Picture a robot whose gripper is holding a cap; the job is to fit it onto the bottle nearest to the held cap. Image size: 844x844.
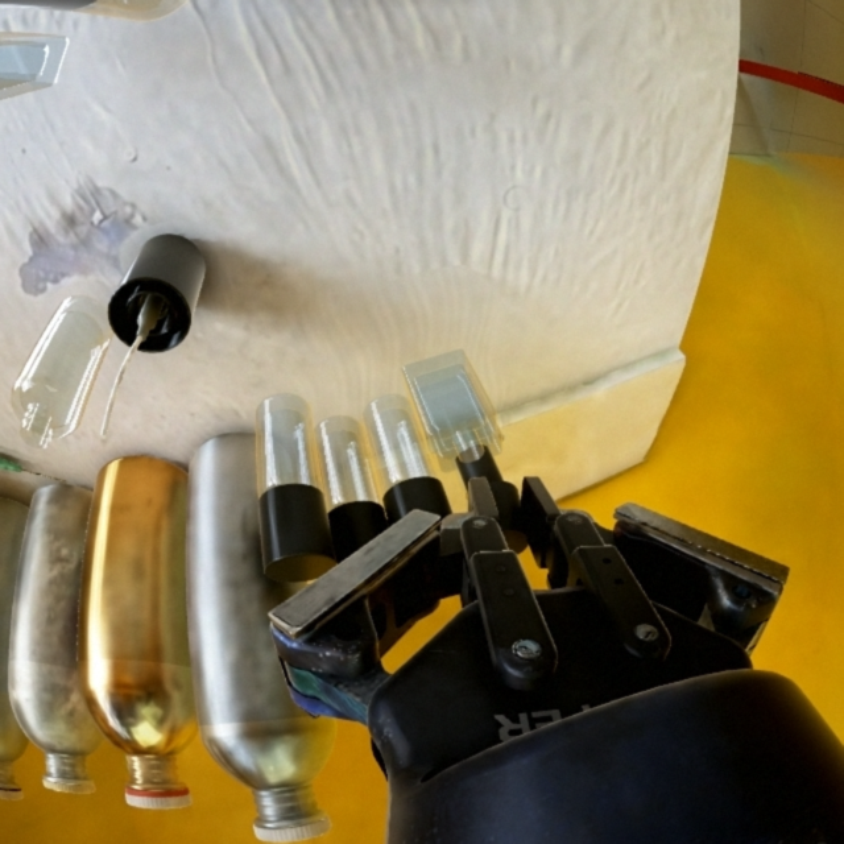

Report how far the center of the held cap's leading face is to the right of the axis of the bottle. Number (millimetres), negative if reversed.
+3.1
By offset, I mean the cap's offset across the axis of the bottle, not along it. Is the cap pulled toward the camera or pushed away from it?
pushed
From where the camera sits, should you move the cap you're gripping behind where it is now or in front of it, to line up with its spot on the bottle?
In front
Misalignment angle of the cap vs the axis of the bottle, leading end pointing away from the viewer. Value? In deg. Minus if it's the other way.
+19
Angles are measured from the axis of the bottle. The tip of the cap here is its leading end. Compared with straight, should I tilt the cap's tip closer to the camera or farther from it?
Closer to the camera.
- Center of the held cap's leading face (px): (497, 496)
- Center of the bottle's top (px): (472, 454)
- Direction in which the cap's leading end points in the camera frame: [0.00, -0.58, 0.81]
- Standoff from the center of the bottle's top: 23.3 mm
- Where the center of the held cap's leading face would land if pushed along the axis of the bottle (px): (479, 455)
